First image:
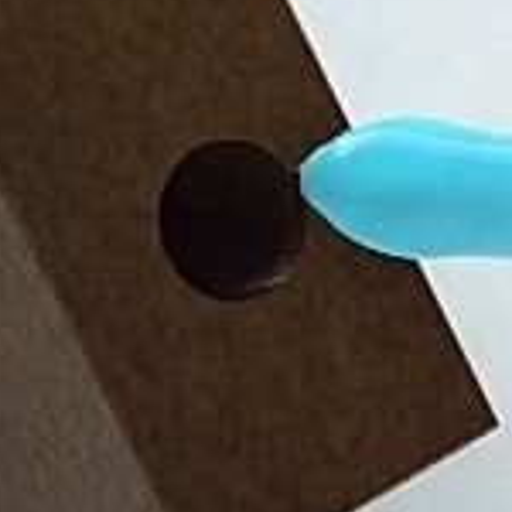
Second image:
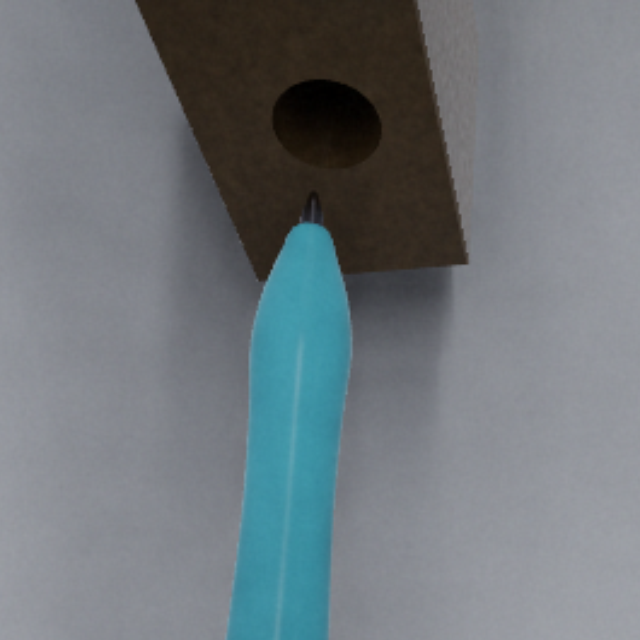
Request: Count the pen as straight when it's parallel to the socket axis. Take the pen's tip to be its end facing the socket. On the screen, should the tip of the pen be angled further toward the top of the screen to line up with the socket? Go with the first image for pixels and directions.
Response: No
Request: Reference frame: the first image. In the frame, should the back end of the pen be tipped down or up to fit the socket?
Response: up
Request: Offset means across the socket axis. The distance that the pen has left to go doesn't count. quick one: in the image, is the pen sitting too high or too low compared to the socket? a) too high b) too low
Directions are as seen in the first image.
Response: a
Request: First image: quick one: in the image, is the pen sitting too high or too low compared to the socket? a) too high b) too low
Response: a
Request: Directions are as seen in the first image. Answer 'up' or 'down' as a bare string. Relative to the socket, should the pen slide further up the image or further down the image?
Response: down
